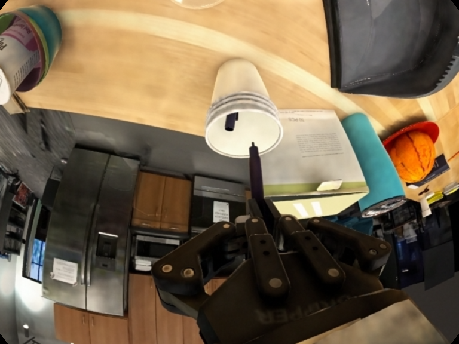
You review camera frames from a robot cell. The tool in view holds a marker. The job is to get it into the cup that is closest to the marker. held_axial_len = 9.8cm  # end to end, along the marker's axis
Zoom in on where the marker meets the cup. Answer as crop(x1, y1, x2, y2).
crop(120, 90, 290, 260)
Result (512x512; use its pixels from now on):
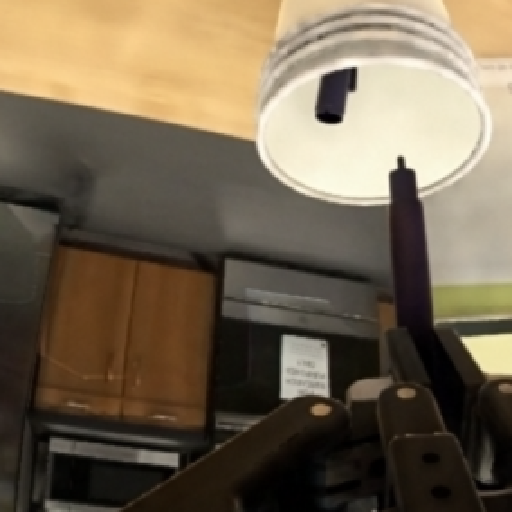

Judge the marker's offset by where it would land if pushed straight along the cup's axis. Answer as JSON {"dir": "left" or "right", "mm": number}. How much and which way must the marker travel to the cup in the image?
{"dir": "left", "mm": 8}

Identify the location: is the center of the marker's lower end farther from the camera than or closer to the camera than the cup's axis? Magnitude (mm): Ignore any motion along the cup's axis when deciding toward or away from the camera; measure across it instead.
Farther, 4 mm

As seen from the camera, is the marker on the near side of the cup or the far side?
far

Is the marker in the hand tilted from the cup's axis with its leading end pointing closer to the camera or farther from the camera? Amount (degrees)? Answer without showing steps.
Closer, 4°
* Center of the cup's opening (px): (374, 143)
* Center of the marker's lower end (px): (400, 156)
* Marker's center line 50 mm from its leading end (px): (412, 297)
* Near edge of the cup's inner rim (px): (363, 64)
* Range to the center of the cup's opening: 19.6 cm
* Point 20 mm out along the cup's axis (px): (379, 193)
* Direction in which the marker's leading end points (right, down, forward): [-0.02, -0.91, 0.41]
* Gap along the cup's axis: 3 mm
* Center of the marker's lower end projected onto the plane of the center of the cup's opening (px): (399, 148)
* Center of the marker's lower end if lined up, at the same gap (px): (375, 151)
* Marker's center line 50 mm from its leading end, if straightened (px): (415, 293)
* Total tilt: 4°
